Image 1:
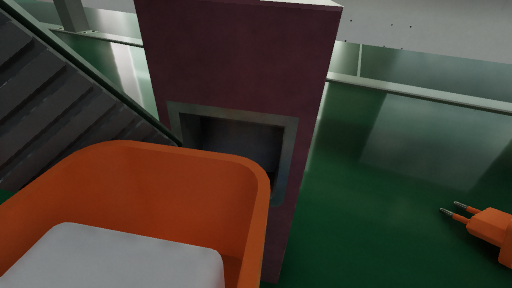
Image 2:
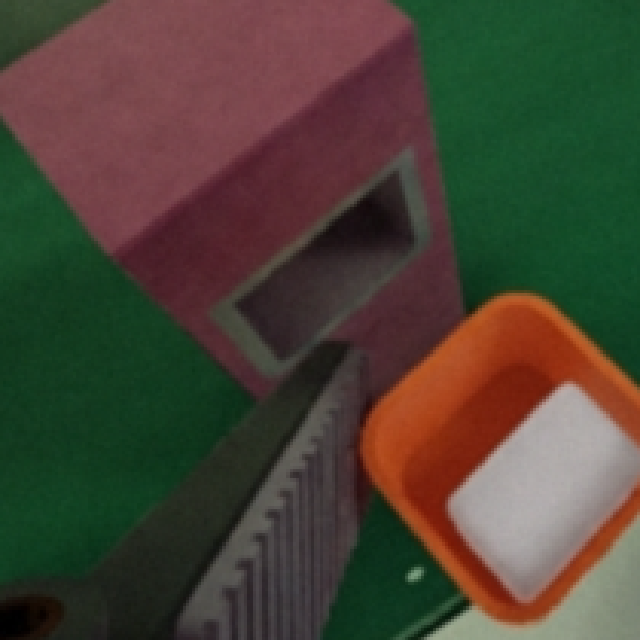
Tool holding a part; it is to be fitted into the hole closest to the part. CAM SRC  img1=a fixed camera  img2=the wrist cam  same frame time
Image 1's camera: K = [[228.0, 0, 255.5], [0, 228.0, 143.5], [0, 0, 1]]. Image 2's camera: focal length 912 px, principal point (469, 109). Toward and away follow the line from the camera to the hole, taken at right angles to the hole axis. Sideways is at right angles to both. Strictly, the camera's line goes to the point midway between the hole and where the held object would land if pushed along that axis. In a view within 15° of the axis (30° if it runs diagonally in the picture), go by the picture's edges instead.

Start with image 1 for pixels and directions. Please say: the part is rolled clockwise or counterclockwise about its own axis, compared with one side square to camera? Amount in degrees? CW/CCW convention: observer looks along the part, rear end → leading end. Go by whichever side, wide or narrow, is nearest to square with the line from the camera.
counterclockwise, 23°

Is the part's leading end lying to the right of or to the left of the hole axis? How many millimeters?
left, 4 mm

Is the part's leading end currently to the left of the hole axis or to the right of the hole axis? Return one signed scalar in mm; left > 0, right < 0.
4

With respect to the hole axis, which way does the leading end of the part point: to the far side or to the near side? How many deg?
0°

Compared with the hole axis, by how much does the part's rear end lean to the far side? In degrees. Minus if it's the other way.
0

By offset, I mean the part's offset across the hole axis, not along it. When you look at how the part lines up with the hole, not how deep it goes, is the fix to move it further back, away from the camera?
Yes

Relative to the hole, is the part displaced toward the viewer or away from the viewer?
Toward the viewer

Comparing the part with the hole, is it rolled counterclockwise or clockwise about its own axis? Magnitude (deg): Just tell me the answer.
counterclockwise, 1°
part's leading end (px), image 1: (192, 207)
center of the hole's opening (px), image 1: (231, 160)
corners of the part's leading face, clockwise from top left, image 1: (109, 137), (259, 158), (252, 257), (149, 238)
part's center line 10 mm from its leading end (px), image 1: (170, 250)
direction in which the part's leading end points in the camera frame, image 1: [0.16, -0.57, 0.81]
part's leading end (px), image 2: (442, 382)
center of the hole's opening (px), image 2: (336, 272)
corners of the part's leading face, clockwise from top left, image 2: (354, 425), (505, 284), (509, 349), (387, 467)
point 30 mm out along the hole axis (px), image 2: (452, 397)
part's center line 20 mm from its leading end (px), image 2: (536, 484)
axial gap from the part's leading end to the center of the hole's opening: 30 mm
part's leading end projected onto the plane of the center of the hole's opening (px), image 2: (321, 250)
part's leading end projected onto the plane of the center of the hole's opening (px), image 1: (228, 134)
